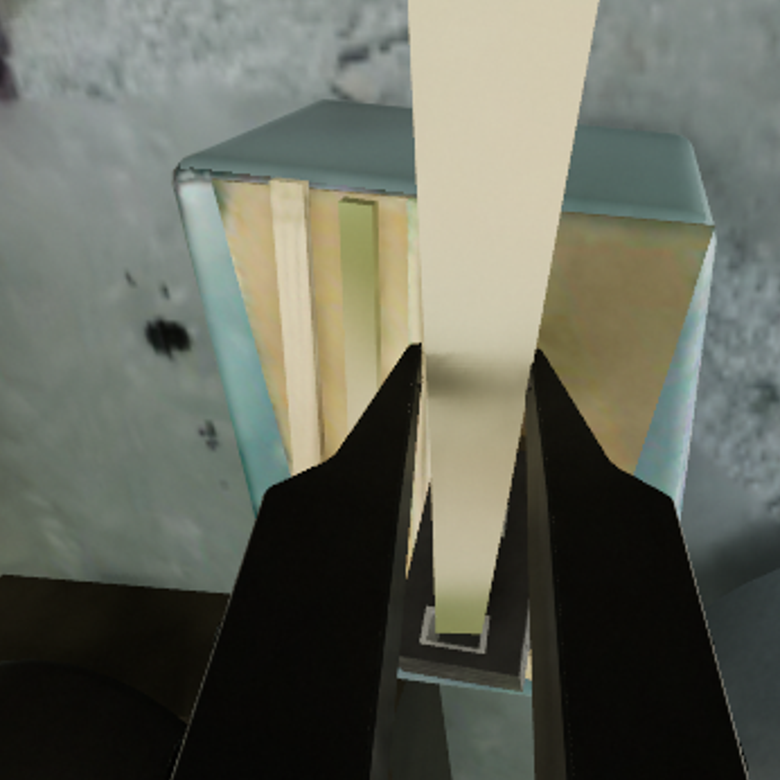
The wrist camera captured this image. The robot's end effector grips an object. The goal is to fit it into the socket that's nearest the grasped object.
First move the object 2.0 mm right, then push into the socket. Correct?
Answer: Not yet. That move goes the wrong way. Tilt the object's back end 7° left, pivoting on its leading end. Turn it 9° clockwise, as seen from its back end. Shift the object 2.0 mm left. Then guide it straight in.
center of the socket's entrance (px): (455, 629)
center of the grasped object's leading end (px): (458, 623)
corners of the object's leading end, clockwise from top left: (436, 612), (482, 613), (481, 634), (435, 633)
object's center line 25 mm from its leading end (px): (460, 603)
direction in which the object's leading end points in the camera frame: [-0.09, 0.63, 0.77]
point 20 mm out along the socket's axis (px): (448, 614)
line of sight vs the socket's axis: 14°
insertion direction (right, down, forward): [0.04, 0.64, 0.77]

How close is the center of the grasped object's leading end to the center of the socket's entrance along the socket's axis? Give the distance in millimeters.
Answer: Hard to tell from nearly end-on: roughly 0 to 26 mm. A look from the side would settle it.
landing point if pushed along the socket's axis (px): (461, 628)
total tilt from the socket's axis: 7°
